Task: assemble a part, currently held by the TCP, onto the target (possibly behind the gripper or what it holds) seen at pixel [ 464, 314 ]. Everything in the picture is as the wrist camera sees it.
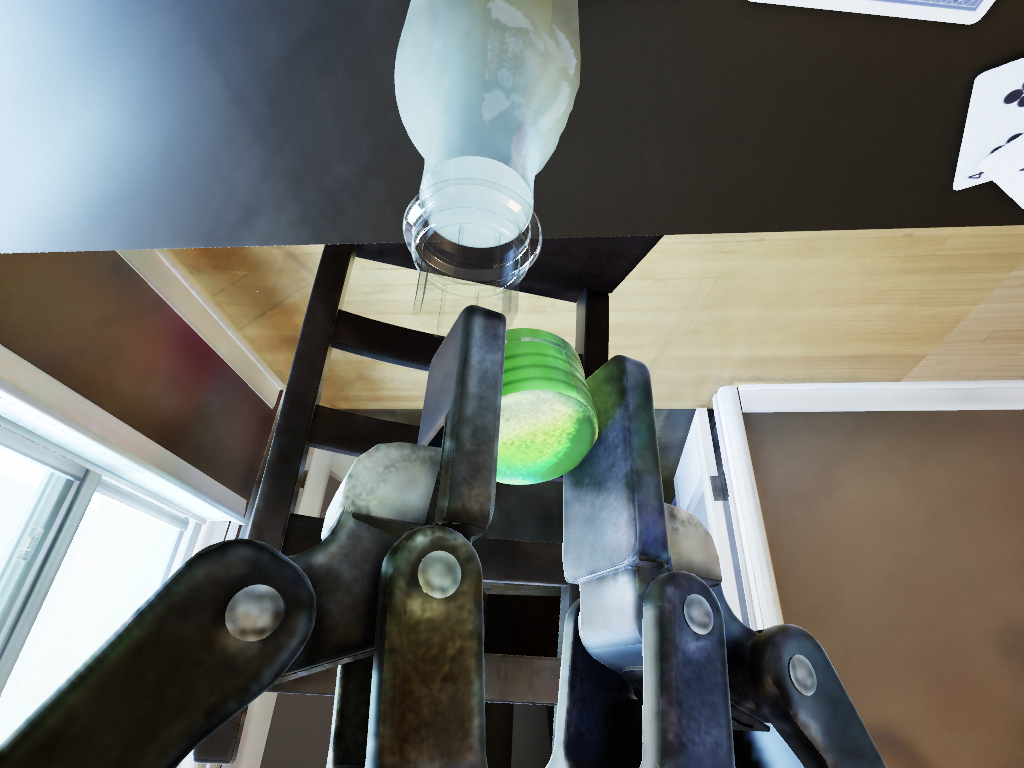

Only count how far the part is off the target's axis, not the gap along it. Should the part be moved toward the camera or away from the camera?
toward the camera
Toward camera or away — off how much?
9 mm away from the camera.
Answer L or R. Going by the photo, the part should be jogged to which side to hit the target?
L
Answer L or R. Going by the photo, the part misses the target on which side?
R
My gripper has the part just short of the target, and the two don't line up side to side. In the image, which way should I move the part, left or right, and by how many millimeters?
Left, 11 mm
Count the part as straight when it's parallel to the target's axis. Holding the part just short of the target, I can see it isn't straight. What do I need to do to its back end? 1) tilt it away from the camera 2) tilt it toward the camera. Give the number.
1
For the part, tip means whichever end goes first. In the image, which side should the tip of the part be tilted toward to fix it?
Right
